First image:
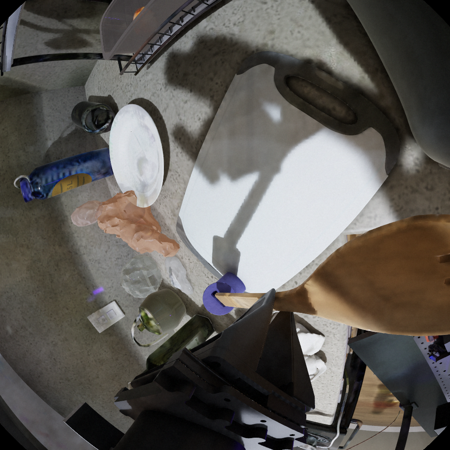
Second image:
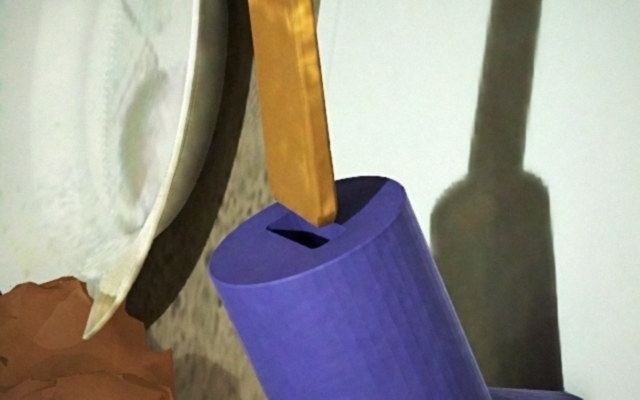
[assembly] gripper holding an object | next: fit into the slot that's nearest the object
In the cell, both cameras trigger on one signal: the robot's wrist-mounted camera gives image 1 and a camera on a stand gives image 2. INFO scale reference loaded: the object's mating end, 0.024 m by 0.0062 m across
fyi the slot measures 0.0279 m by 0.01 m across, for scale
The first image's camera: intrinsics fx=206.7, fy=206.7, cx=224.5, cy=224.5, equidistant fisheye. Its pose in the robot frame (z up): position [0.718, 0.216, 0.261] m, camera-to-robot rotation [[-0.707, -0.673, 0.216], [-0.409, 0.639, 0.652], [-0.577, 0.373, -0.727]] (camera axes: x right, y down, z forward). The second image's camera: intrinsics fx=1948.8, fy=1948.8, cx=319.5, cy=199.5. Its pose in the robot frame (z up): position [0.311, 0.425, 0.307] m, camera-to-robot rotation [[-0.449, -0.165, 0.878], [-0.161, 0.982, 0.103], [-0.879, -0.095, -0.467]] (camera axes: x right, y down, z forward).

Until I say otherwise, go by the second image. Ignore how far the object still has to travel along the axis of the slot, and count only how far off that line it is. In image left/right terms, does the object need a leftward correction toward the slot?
Yes
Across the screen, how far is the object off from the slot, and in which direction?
1.4 mm to the right
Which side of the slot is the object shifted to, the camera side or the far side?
The camera side, 1.4 mm.
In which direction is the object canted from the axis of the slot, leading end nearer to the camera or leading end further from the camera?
further
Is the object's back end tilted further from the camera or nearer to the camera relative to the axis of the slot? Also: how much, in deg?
6° nearer
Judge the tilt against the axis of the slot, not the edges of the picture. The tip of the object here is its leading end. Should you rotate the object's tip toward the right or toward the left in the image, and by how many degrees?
Toward the right, 15°
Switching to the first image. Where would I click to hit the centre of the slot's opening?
(219, 298)
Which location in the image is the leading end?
(220, 299)
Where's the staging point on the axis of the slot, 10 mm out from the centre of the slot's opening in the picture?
(219, 299)
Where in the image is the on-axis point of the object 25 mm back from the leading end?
(225, 299)
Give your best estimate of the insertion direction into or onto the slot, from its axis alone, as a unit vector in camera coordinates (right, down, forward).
[0.00, 0.31, 0.95]
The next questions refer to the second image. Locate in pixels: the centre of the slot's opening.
(305, 228)
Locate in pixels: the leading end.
(304, 211)
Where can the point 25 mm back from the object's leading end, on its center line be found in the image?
(292, 113)
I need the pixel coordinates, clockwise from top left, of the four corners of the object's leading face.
(271, 200), (293, 193), (339, 223), (317, 230)
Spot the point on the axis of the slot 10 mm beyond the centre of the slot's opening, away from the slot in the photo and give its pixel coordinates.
(289, 191)
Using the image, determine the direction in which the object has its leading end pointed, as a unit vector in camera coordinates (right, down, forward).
[0.11, 0.90, 0.43]
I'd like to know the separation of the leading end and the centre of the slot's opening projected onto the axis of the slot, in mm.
4.5
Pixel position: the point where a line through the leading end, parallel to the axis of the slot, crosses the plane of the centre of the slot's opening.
(311, 227)
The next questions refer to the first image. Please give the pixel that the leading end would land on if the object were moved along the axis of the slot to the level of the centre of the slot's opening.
(220, 299)
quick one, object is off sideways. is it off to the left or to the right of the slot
to the right
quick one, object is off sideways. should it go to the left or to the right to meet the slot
to the left
